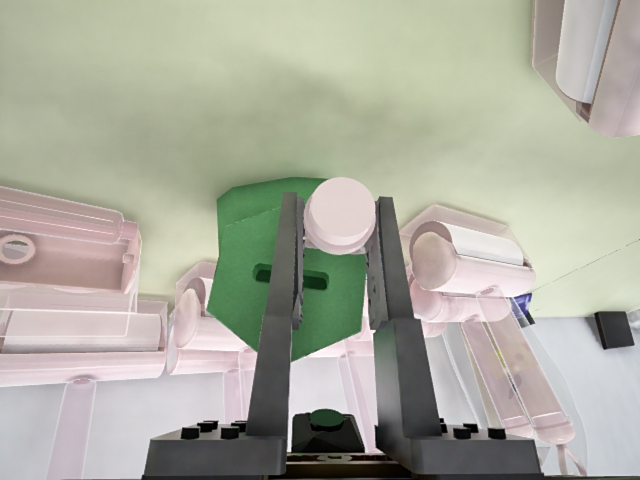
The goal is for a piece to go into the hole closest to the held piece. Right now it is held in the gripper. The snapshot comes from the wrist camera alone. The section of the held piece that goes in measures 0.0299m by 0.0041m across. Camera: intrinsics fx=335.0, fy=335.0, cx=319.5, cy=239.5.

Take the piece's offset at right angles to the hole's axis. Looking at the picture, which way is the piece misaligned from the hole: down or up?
Up
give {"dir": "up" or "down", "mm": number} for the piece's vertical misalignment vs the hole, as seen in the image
{"dir": "up", "mm": 8.5}
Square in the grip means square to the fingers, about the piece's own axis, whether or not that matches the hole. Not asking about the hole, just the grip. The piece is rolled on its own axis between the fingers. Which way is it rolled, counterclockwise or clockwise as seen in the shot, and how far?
Clockwise, 7°
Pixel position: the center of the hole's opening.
(291, 276)
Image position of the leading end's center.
(329, 247)
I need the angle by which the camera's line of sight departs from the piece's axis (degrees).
18 degrees
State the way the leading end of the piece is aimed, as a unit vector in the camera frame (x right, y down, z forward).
[-0.07, 0.32, 0.94]
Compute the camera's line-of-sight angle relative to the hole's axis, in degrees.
12 degrees
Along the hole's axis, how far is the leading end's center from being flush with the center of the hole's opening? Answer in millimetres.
Unclear from nearly end-on: probably 11 to 26 mm. A look from the side would help.
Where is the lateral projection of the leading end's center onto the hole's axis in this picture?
(290, 267)
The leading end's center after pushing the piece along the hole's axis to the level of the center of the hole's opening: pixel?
(325, 258)
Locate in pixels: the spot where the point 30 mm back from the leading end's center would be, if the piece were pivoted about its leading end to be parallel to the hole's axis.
(338, 220)
